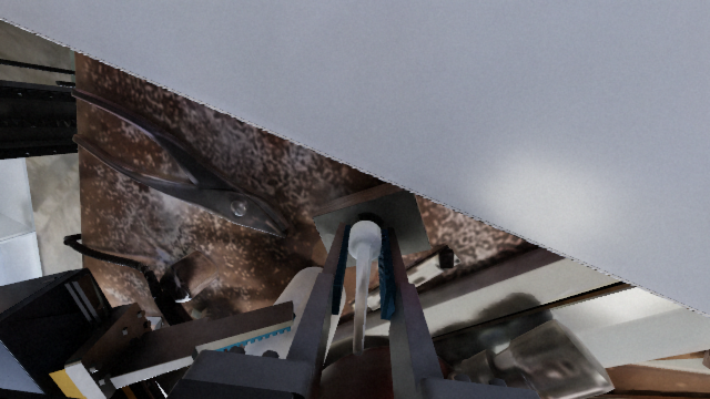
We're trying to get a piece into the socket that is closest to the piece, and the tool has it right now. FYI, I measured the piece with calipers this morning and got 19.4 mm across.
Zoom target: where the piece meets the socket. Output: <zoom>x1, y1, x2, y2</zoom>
<zoom>270, 170, 460, 360</zoom>
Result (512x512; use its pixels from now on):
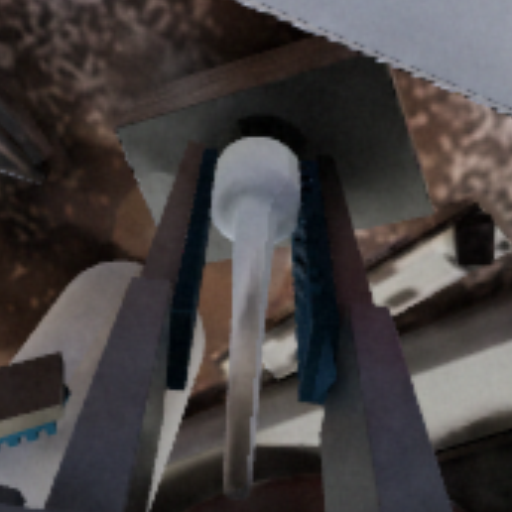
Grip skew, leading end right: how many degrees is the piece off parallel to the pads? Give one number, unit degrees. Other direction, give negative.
1
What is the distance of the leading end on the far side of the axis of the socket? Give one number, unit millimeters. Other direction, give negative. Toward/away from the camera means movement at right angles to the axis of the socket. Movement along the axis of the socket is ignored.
0.6
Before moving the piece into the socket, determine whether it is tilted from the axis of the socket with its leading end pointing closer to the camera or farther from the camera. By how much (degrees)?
2° closer
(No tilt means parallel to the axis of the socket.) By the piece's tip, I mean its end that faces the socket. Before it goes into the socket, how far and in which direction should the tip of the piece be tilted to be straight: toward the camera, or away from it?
2° away from the camera
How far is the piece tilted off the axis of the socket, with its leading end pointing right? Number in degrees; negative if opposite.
-7
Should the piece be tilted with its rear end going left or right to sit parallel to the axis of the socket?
Left
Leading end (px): [258, 174]
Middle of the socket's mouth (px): [264, 159]
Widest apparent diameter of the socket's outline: 97 px
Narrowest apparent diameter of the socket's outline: 86 px
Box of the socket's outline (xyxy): [216, 114, 312, 202]
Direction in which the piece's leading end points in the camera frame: [0.08, -0.37, 0.93]
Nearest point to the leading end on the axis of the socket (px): [260, 172]
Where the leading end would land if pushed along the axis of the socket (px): [262, 161]
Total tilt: 7°
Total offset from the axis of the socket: 0.7 mm
